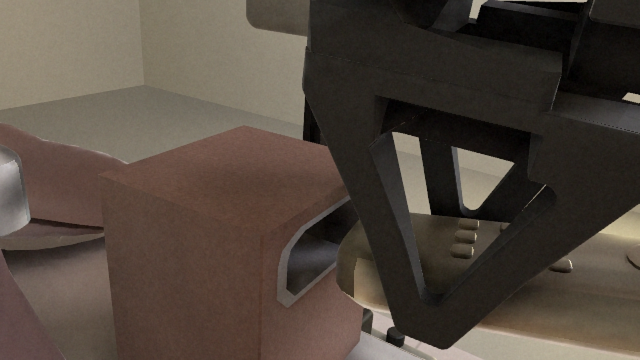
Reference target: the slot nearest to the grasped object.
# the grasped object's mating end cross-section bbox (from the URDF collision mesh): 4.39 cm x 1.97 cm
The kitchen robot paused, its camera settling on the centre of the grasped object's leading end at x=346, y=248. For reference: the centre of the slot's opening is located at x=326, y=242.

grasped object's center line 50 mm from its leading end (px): x=514, y=272
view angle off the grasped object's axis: 74 degrees
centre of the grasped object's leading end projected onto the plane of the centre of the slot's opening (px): x=327, y=241
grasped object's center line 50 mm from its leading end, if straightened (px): x=507, y=305
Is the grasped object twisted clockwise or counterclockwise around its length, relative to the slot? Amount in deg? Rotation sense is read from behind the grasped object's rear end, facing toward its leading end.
clockwise, 4 degrees
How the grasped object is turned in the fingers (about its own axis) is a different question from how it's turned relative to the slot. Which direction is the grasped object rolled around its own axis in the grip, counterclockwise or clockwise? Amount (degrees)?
clockwise, 7 degrees
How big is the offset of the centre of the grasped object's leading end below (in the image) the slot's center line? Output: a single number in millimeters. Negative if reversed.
-0.5
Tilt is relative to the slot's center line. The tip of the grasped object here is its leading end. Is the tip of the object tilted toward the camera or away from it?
toward
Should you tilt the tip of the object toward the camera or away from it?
away
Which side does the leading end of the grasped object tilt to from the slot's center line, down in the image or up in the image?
down
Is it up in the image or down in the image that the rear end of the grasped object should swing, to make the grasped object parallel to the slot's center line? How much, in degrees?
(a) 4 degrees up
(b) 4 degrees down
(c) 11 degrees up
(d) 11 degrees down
d
